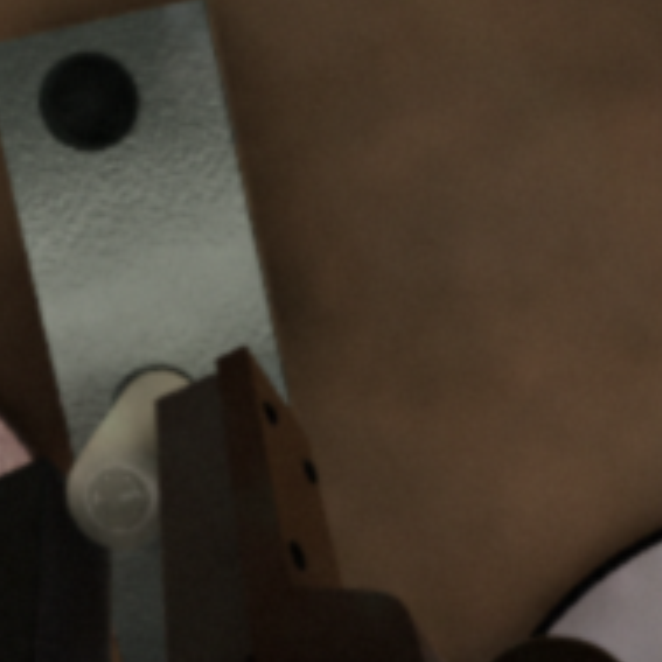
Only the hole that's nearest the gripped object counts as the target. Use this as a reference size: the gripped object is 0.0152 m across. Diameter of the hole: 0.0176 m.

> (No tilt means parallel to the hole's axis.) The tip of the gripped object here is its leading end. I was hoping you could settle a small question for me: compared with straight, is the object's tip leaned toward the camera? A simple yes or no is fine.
No
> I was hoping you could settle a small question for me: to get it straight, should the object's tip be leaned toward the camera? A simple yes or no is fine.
Yes
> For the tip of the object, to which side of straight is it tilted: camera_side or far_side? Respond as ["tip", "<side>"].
["tip", "far_side"]
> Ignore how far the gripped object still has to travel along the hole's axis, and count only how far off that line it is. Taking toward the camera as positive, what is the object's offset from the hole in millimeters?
3 mm
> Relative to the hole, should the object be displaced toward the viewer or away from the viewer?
Away from the viewer
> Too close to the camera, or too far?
Too close.
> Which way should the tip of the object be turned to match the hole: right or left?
Left
